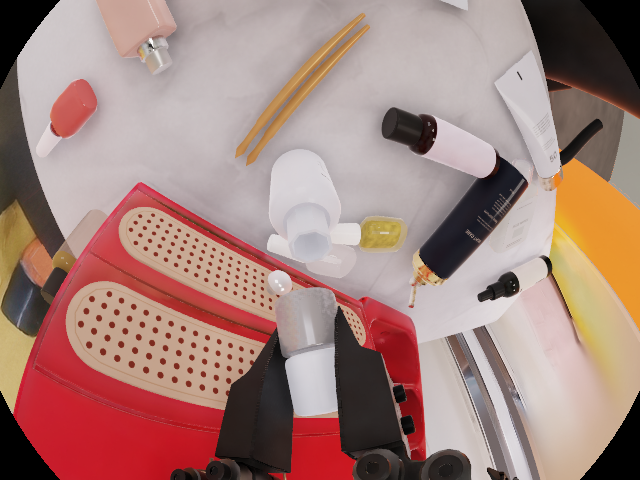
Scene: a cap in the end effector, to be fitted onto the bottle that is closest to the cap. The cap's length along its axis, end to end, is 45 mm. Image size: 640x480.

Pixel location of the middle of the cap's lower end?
(304, 299)
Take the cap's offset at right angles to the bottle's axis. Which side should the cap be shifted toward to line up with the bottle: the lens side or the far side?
the lens side
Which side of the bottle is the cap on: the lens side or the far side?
the far side
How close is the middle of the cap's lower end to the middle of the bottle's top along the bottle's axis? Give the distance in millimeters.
21 mm
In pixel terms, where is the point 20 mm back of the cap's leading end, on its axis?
(314, 347)
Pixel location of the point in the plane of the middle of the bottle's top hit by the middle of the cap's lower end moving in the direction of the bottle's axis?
(299, 262)
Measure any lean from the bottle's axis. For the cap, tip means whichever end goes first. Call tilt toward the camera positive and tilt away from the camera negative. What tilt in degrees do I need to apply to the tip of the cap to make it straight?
-15°
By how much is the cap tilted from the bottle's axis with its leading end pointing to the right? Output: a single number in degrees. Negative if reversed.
-4
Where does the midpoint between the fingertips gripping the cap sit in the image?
(311, 317)
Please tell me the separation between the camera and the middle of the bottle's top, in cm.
10.8 cm
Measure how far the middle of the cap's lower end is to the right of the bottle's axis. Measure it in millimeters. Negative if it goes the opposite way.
-6
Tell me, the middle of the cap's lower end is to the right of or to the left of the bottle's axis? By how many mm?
6 mm left
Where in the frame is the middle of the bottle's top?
(310, 247)
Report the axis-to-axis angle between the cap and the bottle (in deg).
15
